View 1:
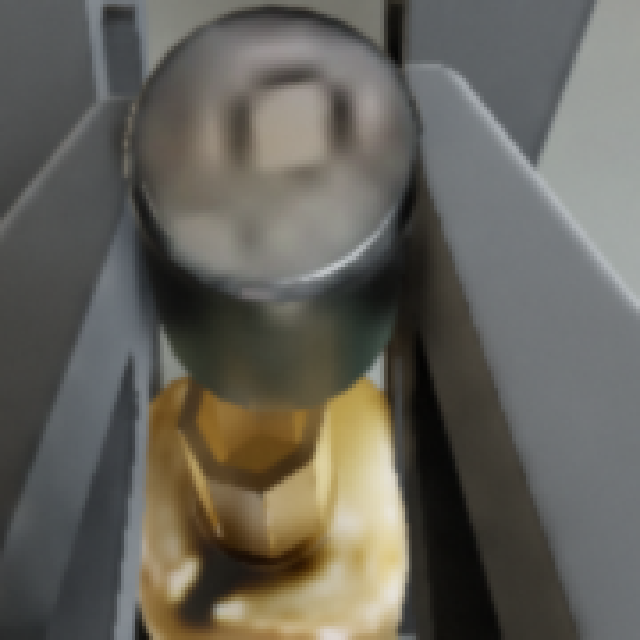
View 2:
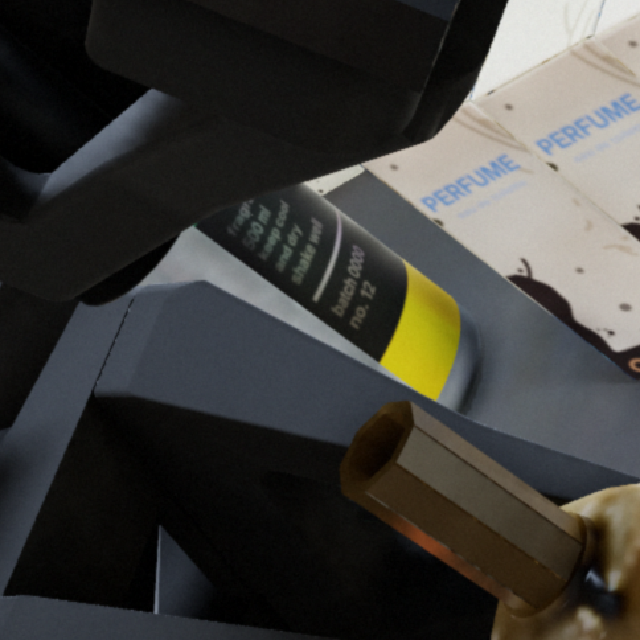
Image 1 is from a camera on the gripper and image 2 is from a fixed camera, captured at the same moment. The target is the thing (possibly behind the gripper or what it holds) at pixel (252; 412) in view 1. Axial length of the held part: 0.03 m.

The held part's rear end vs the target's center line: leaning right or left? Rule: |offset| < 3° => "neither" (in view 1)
neither
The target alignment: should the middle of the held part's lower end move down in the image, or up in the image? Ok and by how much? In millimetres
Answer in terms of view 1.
0.5 mm up
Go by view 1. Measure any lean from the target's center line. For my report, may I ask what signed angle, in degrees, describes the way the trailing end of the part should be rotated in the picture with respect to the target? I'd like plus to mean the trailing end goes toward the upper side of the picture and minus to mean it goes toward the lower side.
+3°
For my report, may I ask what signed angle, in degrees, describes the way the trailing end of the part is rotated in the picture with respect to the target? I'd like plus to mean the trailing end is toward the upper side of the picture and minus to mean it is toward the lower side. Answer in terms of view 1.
-3°
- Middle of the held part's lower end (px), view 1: (278, 287)
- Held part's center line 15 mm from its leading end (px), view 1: (277, 221)
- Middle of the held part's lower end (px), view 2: (141, 246)
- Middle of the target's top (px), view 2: (375, 446)
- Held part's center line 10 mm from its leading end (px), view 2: (64, 184)
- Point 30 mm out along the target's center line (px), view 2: (153, 288)
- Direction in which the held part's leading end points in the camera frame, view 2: [0.64, 0.61, 0.47]
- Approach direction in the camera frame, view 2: [0.68, 0.58, 0.45]
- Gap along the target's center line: 33.3 mm
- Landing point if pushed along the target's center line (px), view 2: (386, 423)
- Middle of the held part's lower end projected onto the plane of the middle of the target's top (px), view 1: (288, 418)
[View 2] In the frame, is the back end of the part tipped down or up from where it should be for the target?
up
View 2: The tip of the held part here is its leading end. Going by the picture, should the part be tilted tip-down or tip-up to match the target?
tip-up
